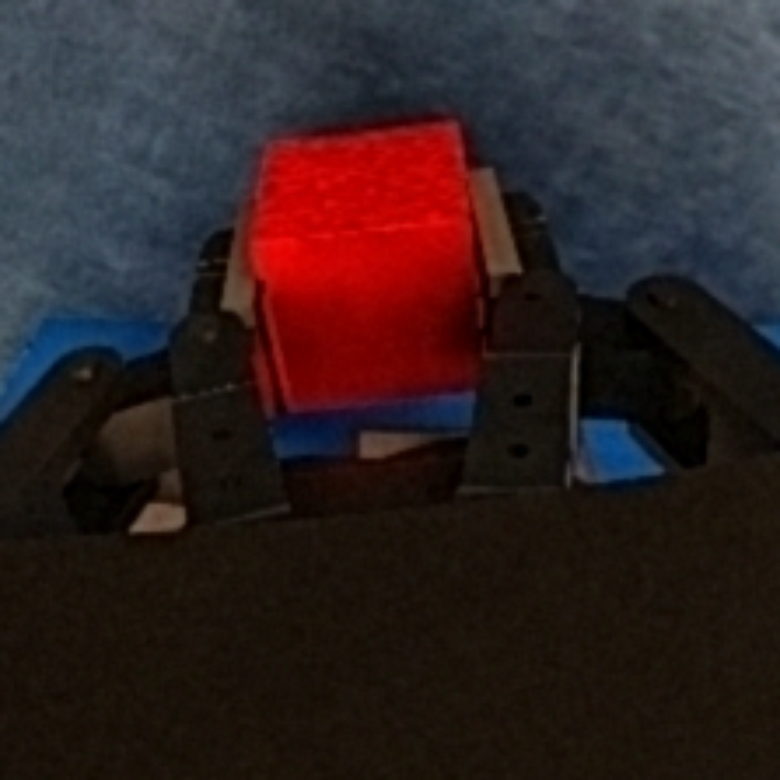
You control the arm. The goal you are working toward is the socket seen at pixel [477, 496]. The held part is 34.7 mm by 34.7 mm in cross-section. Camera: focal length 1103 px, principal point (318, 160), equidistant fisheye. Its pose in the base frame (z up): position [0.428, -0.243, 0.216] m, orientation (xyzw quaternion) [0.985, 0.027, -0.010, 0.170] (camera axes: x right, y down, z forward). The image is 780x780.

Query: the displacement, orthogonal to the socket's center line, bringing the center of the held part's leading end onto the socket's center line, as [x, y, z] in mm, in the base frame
[15.7, 0.7, 24.8]

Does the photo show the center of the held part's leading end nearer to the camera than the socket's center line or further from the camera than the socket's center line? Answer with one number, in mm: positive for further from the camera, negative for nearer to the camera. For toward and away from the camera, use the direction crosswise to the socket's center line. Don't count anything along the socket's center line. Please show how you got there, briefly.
Leading end at (386, 342), socket at (477, 496)
Gap along the axis ≈ 16.7 mm
Pushed straight in, it lands at (383, 418)
Its miss has a component of 72.1 px further from the camera
Scale that way ≈ 3.11 px/mm
Offset = 72.1 / 3.11 = 23.2 mm
So: 23.2

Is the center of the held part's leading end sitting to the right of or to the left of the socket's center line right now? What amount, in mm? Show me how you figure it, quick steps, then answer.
Leading end at (386, 342), socket at (477, 496)
Gap along the axis ≈ 16.7 mm
Pushed straight in, it lands at (383, 418)
Its miss has a component of 99.1 px to the left
Scale that way ≈ 5.5 px/mm
Offset = 99.1 / 5.5 = 18.0 mm
So: 18.0 mm left

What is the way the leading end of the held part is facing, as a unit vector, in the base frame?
[0.20, -0.97, -0.14]

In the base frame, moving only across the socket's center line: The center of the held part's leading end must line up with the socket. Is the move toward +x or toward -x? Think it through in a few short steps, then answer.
Move to the right ≈ 18.0 mm, along [0.99, 0.04, 0.10]
Move further from the camera ≈ -23.2 mm, along [0.10, 0.00, -1.00]
x: 18.0 × 0.99 + -23.2 × 0.1 = 15.5 mm
So: +x

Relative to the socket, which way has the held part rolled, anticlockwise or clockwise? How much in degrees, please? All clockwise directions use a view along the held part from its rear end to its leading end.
1° clockwise

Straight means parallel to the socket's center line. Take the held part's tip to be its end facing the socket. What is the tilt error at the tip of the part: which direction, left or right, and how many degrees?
Right, 8°

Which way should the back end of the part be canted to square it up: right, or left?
It should be canted right.

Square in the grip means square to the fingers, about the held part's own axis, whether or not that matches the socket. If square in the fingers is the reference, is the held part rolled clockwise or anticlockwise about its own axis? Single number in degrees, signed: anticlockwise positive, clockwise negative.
-2

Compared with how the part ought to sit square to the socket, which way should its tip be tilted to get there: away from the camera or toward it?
Toward it

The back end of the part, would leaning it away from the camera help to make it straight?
Yes

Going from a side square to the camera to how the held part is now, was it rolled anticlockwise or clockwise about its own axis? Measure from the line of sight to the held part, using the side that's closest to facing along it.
clockwise
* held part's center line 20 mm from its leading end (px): (372, 251)
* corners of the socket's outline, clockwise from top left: (361, 432), (571, 432), (612, 568), (361, 571)
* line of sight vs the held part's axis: 53°
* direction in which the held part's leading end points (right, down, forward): [0.16, 0.88, 0.45]
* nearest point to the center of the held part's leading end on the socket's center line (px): (485, 415)
